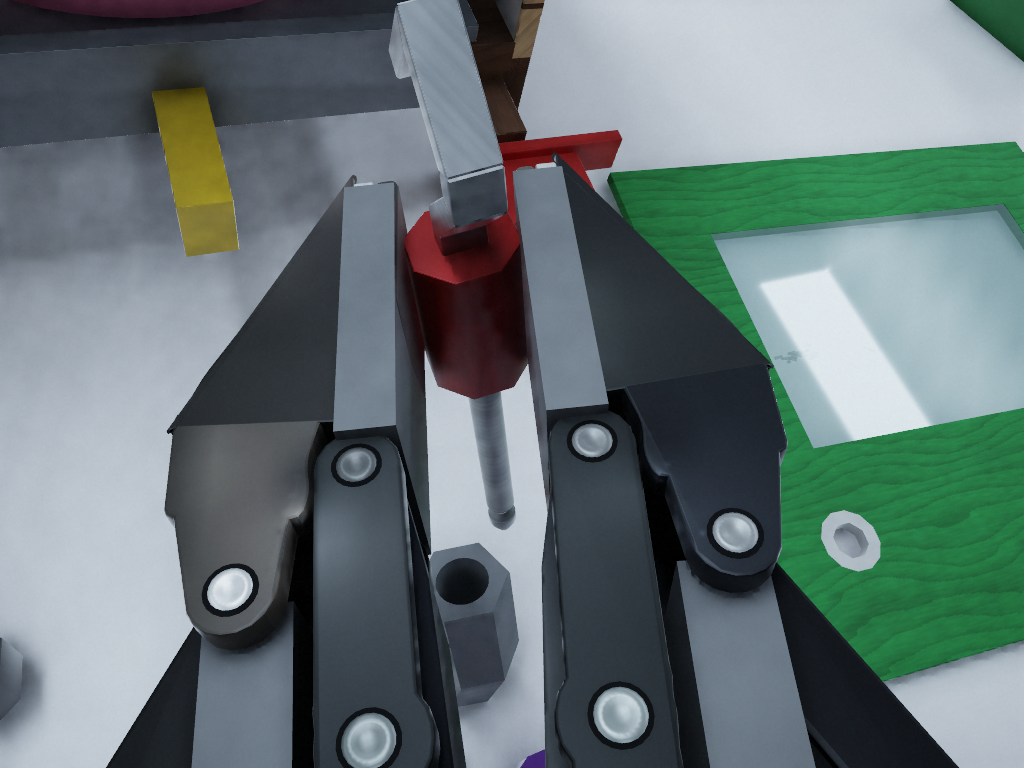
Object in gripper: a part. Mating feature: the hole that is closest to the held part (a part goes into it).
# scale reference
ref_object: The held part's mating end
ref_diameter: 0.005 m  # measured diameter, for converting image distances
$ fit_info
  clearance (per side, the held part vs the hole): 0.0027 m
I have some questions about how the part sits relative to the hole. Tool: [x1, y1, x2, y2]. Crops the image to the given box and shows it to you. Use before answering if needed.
[390, 460, 610, 680]
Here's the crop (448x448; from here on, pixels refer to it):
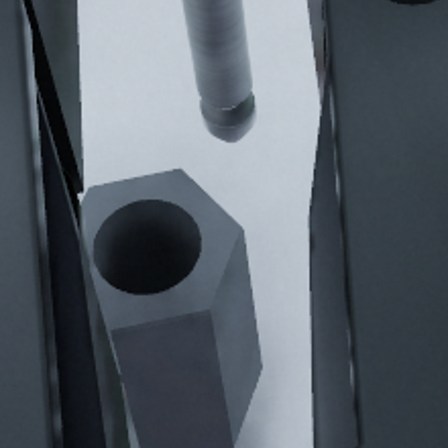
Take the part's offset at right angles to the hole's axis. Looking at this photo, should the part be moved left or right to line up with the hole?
It should be moved left.
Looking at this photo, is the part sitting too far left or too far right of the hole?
It's sitting too far right.
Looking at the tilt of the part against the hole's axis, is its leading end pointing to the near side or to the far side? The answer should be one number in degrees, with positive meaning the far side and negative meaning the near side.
7
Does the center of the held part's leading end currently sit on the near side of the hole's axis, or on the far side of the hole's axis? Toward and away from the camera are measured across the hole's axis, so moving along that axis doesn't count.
far side
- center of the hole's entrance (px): x=147, y=246
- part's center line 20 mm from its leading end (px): x=215, y=19
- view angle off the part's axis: 29°
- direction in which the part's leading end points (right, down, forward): [0.06, 0.61, 0.79]
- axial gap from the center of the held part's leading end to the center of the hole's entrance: 11.0 mm
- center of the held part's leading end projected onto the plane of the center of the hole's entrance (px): x=240, y=199
